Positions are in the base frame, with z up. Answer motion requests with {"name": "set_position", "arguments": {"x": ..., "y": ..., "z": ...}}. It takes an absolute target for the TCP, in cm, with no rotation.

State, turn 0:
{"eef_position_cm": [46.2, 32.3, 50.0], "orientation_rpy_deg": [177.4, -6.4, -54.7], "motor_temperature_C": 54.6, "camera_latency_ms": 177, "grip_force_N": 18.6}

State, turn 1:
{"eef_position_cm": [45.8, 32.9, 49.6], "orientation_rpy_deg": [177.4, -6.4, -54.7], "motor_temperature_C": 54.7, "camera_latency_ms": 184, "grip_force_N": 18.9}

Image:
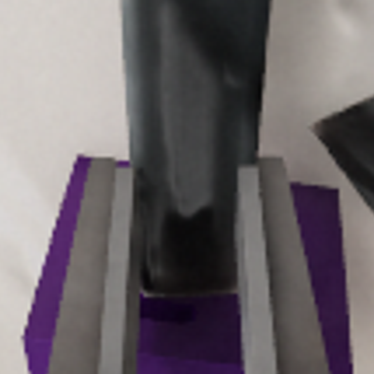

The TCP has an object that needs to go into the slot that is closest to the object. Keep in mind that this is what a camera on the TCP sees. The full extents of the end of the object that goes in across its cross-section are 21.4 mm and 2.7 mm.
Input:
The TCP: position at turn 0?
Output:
[46.2, 32.3, 50.0]
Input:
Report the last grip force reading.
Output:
18.9 N
